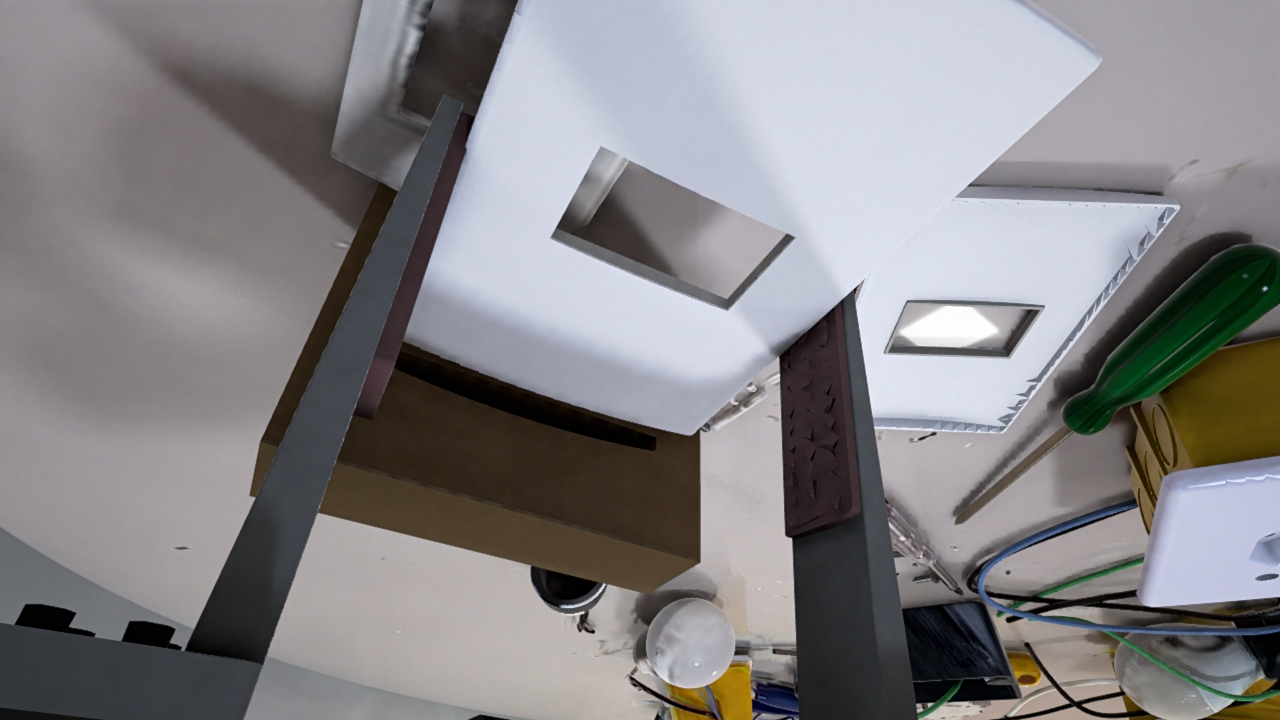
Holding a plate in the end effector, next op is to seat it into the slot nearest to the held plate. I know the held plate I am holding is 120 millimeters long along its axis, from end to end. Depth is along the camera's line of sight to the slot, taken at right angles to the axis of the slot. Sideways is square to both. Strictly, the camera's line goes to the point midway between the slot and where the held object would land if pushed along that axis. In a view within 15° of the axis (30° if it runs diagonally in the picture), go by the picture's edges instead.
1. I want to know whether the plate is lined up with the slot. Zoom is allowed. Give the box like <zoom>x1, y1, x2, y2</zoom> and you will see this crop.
<zoom>280, 0, 980, 700</zoom>
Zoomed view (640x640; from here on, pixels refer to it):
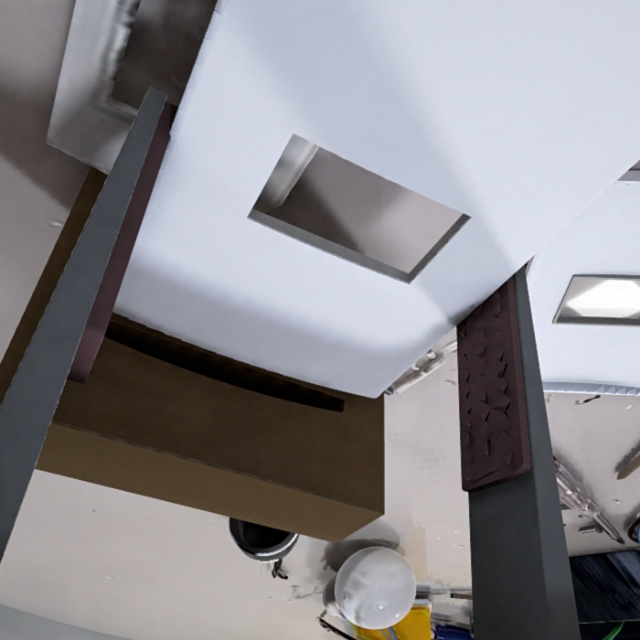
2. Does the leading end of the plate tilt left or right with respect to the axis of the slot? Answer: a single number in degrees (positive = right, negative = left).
1
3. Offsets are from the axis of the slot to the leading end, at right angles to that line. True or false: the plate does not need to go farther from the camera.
False
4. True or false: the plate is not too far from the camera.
True
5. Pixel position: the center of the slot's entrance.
(223, 370)
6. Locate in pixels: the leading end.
(251, 356)
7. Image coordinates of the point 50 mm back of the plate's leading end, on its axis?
(335, 239)
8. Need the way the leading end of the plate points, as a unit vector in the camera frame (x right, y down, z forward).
[-0.46, 0.54, 0.71]
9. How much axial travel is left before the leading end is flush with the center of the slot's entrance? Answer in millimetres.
14.9 mm
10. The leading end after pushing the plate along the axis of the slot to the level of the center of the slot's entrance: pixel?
(231, 381)
